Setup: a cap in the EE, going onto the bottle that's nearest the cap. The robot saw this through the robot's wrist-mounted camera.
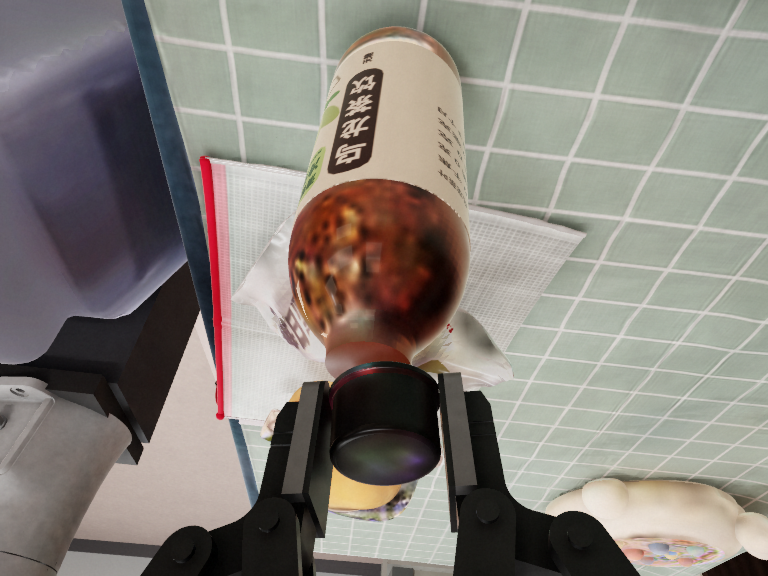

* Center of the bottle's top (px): (367,366)
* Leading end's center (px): (384,396)
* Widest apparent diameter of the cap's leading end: 112 px
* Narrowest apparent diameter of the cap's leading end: 68 px
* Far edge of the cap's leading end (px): (381,428)
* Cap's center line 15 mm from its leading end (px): (385,441)
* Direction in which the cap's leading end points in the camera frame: [-0.01, -0.67, 0.74]
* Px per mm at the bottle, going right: 3.3
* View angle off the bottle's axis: 57°
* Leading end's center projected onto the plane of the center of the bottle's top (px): (386,375)
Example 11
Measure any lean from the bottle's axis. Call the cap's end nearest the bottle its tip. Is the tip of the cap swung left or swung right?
It's swung left.
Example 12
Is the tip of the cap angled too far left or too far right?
Too far left
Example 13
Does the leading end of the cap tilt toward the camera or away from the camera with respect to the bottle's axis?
Away
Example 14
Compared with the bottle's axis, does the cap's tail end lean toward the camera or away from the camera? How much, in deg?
7° toward
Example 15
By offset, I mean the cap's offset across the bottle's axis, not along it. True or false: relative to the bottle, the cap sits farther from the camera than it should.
True
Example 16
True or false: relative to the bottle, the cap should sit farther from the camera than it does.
False
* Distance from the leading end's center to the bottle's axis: 6.9 mm
